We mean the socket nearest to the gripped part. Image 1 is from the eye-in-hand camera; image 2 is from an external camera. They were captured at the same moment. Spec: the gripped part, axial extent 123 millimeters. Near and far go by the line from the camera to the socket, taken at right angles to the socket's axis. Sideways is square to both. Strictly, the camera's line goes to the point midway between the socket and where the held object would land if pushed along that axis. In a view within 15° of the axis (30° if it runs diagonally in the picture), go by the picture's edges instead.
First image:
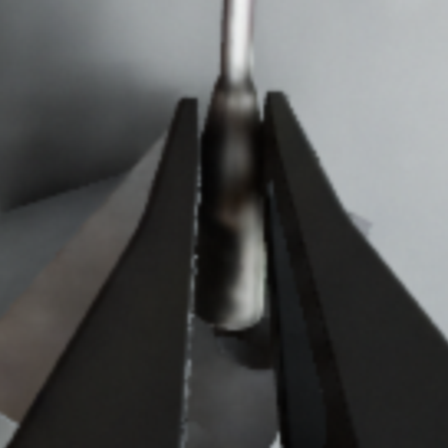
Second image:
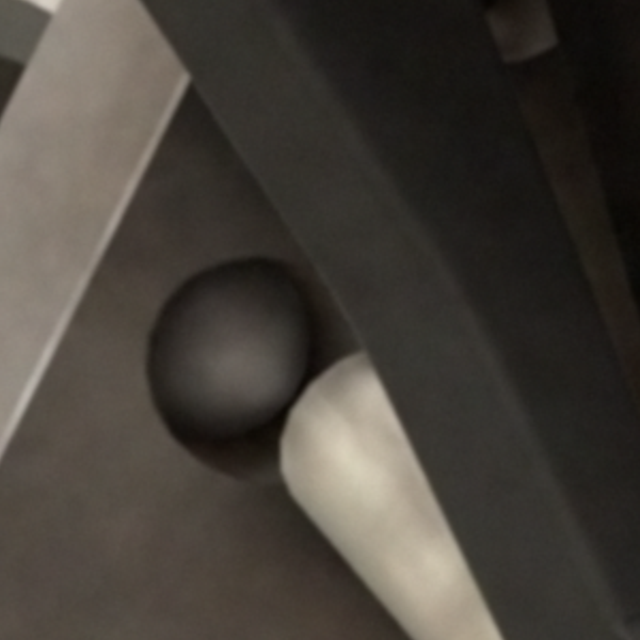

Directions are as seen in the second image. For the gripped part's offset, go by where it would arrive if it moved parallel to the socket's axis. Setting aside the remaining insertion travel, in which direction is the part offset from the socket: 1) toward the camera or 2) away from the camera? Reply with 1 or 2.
2
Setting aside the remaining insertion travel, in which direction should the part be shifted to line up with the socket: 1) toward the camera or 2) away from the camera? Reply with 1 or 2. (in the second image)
1
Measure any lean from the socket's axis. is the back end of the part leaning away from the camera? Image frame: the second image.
yes
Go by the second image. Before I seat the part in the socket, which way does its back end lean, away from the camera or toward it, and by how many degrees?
Away from the camera, by 19.7 degrees.
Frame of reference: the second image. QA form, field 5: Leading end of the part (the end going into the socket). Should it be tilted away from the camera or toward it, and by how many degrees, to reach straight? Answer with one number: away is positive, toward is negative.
19.7°
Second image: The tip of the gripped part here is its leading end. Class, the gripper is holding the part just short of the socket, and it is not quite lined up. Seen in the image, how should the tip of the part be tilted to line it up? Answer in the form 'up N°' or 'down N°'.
down 13.2°
